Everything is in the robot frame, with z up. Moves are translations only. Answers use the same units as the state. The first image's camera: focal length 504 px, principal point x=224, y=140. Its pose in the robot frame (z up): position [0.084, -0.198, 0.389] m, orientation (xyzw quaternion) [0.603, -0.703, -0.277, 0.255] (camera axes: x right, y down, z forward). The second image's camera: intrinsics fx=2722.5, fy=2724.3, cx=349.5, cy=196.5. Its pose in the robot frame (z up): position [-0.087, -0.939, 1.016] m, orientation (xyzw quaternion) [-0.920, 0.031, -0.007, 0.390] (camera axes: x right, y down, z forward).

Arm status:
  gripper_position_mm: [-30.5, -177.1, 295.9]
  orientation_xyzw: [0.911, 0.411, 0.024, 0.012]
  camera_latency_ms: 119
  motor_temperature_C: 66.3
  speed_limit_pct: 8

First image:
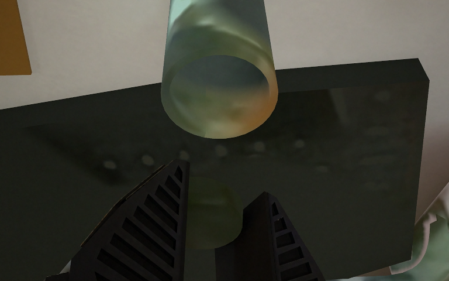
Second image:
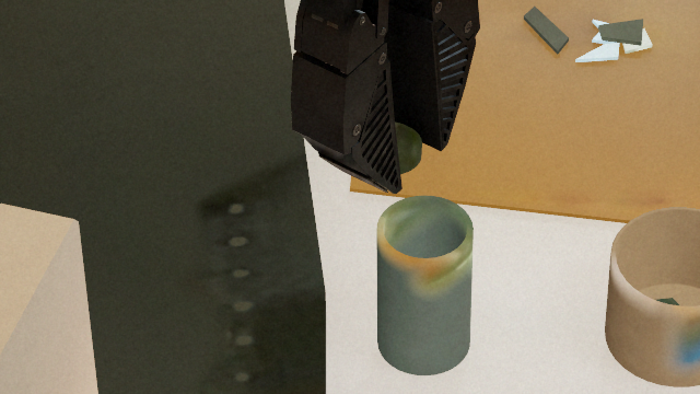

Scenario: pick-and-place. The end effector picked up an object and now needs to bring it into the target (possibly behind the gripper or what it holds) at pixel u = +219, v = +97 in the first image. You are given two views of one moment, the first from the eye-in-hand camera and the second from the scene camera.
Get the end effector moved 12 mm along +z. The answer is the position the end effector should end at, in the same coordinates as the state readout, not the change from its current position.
[-30.5, -177.1, 307.9]
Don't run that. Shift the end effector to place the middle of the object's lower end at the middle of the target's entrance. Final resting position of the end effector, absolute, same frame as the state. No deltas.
[-16.6, -185.8, 263.7]
